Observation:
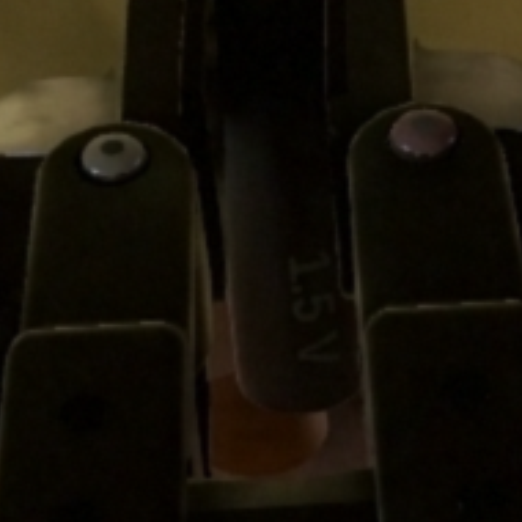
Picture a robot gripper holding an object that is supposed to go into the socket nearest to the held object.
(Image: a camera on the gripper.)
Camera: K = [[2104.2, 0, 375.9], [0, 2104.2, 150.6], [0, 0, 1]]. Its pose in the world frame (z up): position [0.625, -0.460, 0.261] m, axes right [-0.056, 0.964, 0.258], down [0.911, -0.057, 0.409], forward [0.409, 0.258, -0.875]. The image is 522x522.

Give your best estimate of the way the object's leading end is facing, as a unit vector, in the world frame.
[0.99, 0.14, -0.09]

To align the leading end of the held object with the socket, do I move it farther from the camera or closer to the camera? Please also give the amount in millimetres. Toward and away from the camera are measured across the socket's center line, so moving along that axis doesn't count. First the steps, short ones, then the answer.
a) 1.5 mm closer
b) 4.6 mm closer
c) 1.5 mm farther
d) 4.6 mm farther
Leading end at (304, 385), socket at (255, 421)
Gap along the axis ≈ 0.8 mm
Pushed straight in, it lands at (304, 391)
Its miss has a component of 31.8 px farther from the camera
Scale that way ≈ 6.87 px/mm
Offset = 31.8 / 6.87 = 4.6 mm
Answer: b

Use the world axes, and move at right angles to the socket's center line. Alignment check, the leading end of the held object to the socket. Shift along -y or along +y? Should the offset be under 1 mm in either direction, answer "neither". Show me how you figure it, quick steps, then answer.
Move right ≈ -5.1 mm, along [-0.01, 0.97, 0.23]
Move farther from the camera ≈ -4.6 mm, along [-0.26, 0.22, -0.94]
y: -5.1 × 0.97 + -4.6 × 0.22 = -6.0 mm
Answer: -y

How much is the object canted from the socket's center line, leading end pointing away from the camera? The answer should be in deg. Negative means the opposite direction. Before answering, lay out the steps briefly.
If it were straight, the object would be seen about 44° from end-on
It's seen about 53° from end-on
Its tail end leans 53 - 44 = 9° farther from the camera, so its leading end points closer to the camera
Answer: -9

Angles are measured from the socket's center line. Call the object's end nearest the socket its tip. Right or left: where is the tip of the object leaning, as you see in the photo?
right

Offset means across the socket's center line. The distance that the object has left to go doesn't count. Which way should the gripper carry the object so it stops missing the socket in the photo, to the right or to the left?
It should carry it to the left.

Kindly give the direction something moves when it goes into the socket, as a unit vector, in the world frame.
[0.96, 0.07, -0.25]
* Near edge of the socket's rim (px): (252, 476)
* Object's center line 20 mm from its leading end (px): (290, 229)
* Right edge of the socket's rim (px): (327, 423)
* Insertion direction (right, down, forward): [-0.05, 0.77, 0.64]
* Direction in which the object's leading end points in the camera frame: [0.05, 0.86, 0.51]
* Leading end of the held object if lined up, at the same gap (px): (255, 416)
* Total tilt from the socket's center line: 10 degrees
